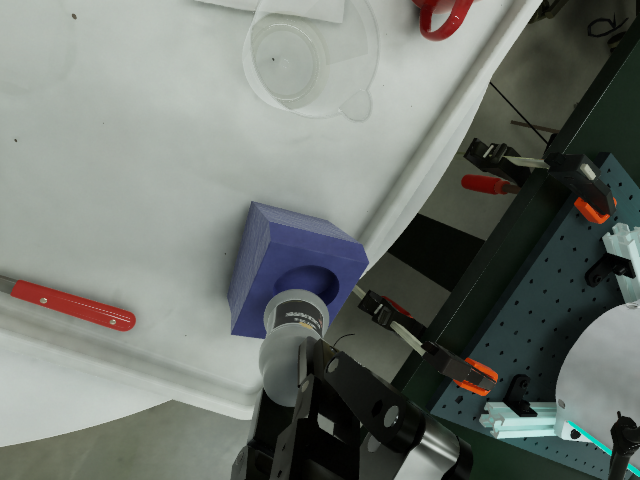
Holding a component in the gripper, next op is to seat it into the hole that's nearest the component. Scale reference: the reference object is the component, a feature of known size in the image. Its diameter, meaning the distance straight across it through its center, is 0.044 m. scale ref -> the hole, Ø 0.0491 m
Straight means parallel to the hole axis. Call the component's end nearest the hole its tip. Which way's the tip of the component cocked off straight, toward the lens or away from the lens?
Away
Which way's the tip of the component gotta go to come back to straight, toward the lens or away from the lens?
Toward
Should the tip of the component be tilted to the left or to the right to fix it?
The tip should be tilted to the left.
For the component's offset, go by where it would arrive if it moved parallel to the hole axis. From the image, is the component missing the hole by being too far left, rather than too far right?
Yes
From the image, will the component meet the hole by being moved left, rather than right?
No
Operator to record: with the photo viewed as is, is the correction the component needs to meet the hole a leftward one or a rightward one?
Rightward
